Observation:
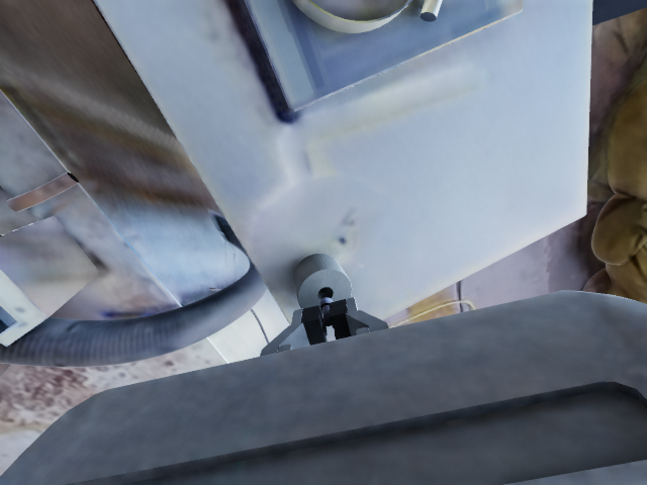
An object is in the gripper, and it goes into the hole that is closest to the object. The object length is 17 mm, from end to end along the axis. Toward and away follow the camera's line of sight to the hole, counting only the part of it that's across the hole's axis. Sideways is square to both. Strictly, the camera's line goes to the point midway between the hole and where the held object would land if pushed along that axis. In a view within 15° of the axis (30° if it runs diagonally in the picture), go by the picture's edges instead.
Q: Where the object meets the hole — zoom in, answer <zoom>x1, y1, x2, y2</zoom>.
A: <zoom>270, 240, 380, 350</zoom>
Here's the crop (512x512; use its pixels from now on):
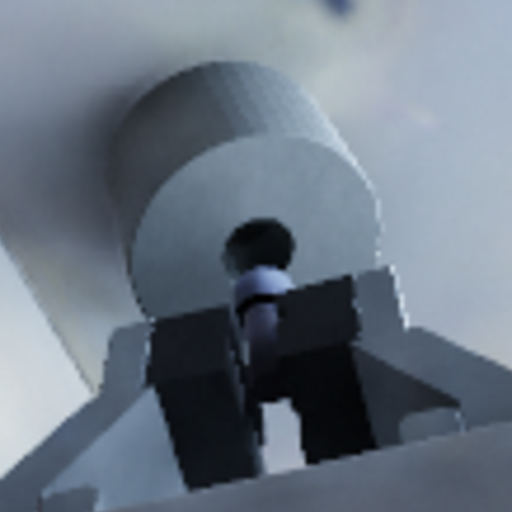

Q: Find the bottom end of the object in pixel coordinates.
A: [262, 292]

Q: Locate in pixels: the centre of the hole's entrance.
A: [258, 251]

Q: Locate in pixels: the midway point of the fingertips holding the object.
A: [269, 341]

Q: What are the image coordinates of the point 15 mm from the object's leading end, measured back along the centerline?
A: [269, 376]

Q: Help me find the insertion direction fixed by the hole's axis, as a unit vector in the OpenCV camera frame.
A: [-0.23, -0.34, 0.91]

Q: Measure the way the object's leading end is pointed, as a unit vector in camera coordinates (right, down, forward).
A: [-0.04, -0.45, 0.89]

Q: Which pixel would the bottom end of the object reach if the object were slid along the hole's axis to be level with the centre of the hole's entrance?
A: [254, 273]

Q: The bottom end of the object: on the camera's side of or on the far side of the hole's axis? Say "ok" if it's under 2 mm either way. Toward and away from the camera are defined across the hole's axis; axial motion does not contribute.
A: Far side

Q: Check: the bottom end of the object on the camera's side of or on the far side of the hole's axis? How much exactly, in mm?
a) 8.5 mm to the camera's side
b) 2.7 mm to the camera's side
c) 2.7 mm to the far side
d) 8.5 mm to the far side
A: c

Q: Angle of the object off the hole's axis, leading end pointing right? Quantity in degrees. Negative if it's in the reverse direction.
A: 12

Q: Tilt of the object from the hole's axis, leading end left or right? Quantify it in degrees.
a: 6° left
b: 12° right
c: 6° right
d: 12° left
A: b
